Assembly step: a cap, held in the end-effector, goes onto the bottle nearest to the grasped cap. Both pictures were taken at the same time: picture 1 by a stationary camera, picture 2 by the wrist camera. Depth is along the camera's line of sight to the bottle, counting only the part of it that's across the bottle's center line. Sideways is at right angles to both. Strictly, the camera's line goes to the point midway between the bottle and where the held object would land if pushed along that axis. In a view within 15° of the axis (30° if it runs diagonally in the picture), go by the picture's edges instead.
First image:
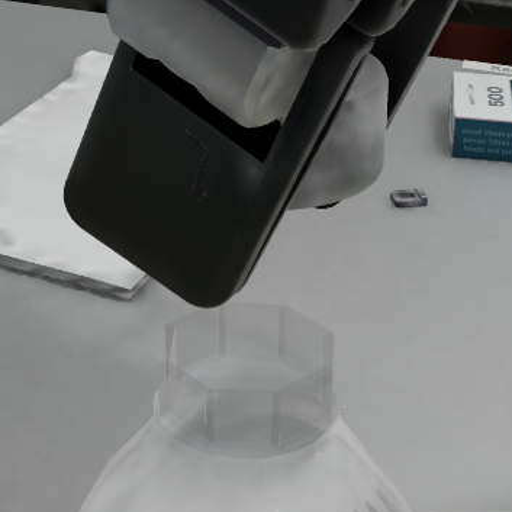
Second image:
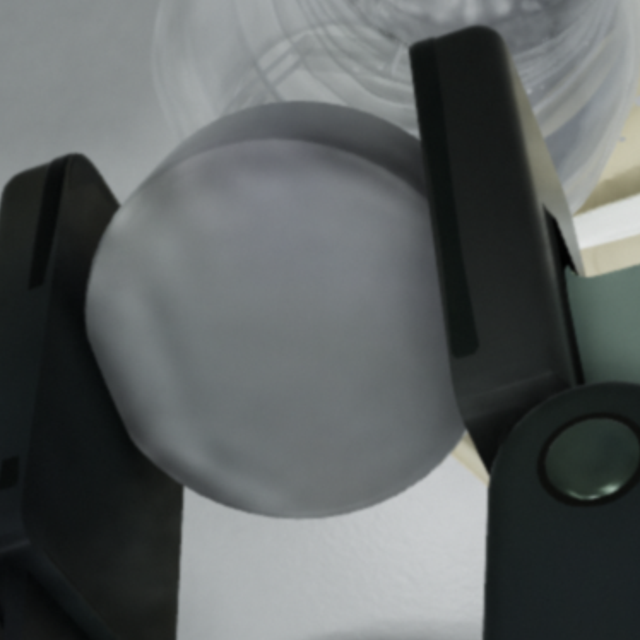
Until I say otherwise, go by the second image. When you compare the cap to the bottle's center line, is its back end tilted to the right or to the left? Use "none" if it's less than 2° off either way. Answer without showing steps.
none
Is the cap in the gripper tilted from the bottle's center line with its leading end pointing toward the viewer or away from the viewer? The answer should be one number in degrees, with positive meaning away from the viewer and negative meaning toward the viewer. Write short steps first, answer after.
If it were straight, the cap would be seen about 25° from end-on
It's seen about 21° from end-on
Its back end leans 25 - 21 = 4° toward the viewer, so its leading end points away from the viewer
Answer: +4
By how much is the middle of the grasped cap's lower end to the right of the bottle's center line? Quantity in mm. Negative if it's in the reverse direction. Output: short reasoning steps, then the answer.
Leading end at (310, 283), bottle at (335, 176)
Gap along the axis ≈ 24.9 mm
Pushed straight on, it lands at (355, 180)
Its miss has a component of 19.2 px to the right
Scale that way ≈ 10.66 px/mm
Offset = 19.2 / 10.66 = 1.8 mm
Answer: +1.8
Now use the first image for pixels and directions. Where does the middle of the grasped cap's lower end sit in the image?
(261, 165)
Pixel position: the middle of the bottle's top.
(247, 347)
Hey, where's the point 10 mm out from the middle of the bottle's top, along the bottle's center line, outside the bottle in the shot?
(248, 279)
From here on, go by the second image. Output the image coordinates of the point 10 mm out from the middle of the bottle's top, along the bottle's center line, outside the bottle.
(318, 212)
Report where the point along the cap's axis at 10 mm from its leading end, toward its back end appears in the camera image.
(289, 329)
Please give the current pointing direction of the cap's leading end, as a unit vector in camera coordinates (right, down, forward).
[0.08, -0.32, 0.94]
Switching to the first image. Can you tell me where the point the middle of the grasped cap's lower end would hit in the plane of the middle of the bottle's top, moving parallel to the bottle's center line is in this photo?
(259, 343)
